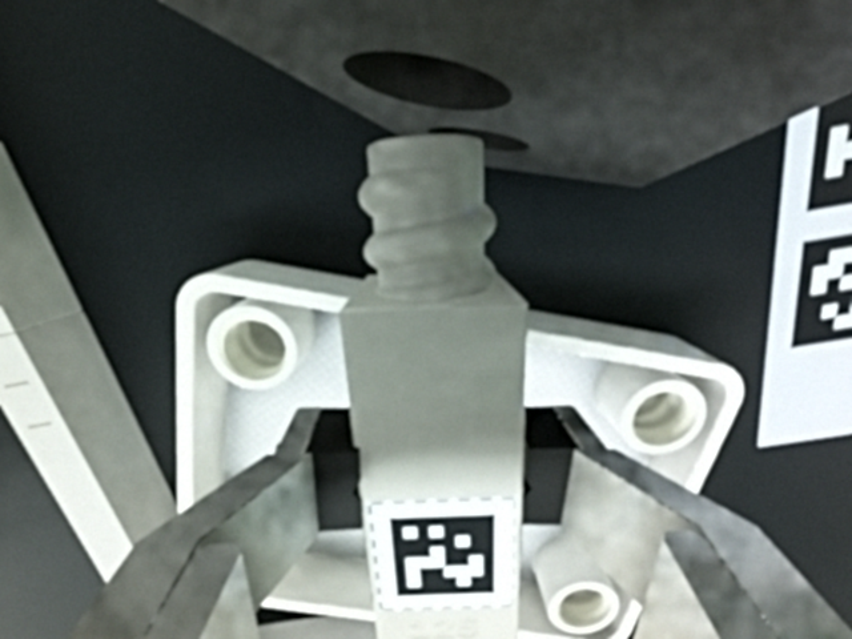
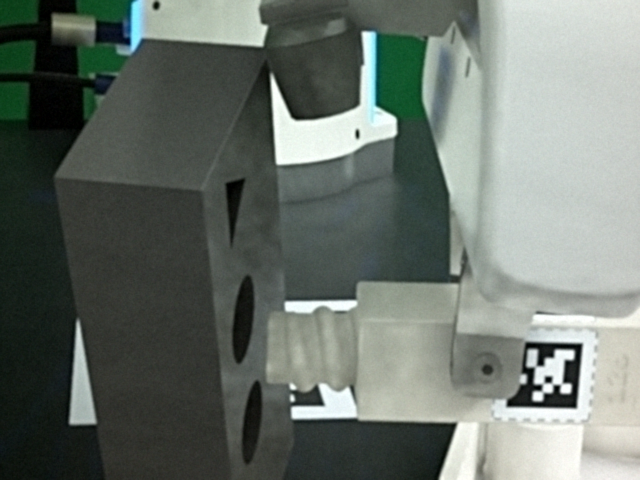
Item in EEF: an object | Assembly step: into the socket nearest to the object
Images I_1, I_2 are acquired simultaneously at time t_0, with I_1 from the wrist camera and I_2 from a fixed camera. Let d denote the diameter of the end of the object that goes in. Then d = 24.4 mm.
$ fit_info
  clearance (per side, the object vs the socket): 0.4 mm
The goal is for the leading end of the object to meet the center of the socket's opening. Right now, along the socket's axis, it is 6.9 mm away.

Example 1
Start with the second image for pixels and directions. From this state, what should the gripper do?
Tilt the object's back end 4.8 degrees toward the bottom of the picture and 11.1 degrees to the near side, pivoting on its leading end. Move the object 7 mm toward the top of the picture and 4 mm to the near side. Then guide it straight in.
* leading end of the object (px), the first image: x=424, y=144
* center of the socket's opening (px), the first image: x=428, y=86
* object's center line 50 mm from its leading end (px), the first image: x=436, y=400
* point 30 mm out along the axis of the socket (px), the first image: x=400, y=281
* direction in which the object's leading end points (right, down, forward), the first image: [-0.05, -0.96, -0.29]
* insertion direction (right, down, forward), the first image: [0.16, -0.94, -0.29]
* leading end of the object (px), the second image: x=267, y=347
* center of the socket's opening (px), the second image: x=243, y=319
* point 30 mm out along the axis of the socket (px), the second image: x=349, y=330
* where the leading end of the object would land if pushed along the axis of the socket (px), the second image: x=243, y=344
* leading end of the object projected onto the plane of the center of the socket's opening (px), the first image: x=431, y=100
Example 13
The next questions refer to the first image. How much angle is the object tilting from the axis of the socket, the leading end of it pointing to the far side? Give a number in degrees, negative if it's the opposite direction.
0.6
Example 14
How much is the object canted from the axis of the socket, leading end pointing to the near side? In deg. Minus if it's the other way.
-0.6
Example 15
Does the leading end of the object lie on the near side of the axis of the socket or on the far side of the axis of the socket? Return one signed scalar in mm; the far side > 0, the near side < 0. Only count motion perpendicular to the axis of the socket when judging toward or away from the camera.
8
